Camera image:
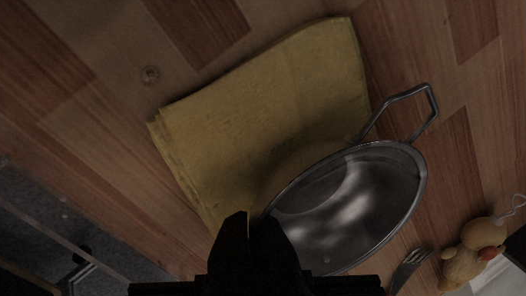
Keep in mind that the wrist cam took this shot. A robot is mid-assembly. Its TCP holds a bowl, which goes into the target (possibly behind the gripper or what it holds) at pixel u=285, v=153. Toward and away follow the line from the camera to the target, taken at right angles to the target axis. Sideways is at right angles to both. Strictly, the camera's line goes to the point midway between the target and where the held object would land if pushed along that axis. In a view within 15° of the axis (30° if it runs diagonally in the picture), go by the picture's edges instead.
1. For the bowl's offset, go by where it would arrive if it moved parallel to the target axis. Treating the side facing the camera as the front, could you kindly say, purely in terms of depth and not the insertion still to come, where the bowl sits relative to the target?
Behind it
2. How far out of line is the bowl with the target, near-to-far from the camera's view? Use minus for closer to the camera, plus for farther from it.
+22 mm
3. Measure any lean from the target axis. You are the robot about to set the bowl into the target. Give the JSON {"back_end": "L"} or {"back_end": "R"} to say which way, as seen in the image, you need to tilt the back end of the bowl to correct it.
{"back_end": "R"}
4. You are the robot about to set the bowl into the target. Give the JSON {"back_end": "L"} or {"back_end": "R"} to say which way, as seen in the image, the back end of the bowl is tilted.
{"back_end": "L"}
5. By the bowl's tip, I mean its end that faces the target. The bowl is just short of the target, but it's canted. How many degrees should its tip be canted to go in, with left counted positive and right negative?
+5°
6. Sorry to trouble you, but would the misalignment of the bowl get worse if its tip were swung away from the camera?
No
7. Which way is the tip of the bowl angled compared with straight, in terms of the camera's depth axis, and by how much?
Toward the camera, 7°
